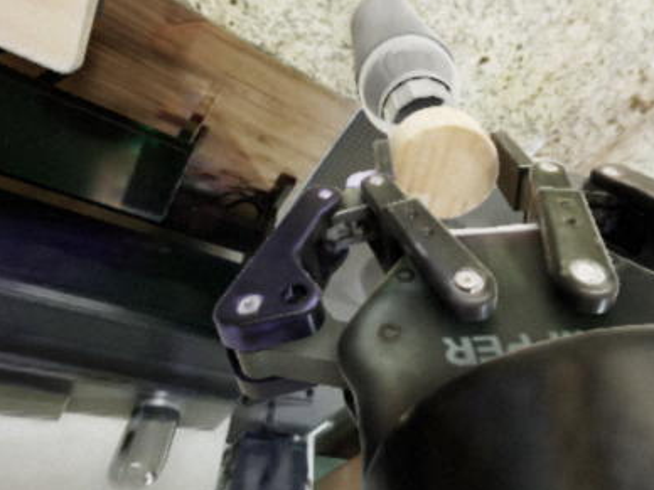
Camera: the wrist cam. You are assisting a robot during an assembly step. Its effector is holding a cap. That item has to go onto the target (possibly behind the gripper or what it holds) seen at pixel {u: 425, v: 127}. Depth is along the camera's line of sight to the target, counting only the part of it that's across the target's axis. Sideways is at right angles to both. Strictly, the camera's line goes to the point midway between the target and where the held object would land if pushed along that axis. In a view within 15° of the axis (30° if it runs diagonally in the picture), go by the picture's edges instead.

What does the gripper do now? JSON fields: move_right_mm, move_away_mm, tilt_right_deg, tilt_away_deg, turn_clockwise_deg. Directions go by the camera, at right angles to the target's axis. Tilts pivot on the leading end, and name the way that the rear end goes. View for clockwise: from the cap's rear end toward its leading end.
{"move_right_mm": 0.3, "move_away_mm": -0.5, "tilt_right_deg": -1, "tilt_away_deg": 9, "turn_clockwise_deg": 0}
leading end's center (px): x=435, y=153
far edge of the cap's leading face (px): x=451, y=191
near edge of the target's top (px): x=412, y=95
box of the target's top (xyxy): [387, 92, 462, 159]
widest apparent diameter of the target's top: 77 px
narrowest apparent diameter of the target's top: 64 px
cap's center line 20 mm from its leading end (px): x=443, y=171
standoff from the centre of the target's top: 26 mm
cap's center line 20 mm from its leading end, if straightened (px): x=445, y=177
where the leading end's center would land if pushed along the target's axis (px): x=425, y=128
